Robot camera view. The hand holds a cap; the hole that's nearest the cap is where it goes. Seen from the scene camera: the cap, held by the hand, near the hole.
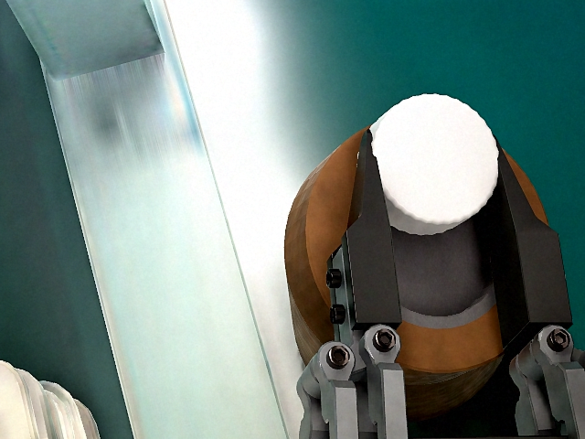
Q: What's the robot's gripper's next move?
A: Tilt the cap's tail end 3° to the right and 3° toward the top of the picture, pivoting on its leading end. Move the cap 5.1 mm to the right and 18.8 mm toward the bottom of the picture. Then slide it straight in.
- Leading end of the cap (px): (419, 170)
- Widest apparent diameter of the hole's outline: 154 px
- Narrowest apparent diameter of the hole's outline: 137 px
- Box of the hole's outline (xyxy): [360, 167, 503, 316]
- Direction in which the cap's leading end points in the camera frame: [-0.25, 0.20, 0.95]
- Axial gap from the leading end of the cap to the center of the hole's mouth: 4.1 mm
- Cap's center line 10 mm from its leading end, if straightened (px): (433, 160)
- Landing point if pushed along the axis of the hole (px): (414, 174)
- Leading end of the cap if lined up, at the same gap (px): (438, 237)
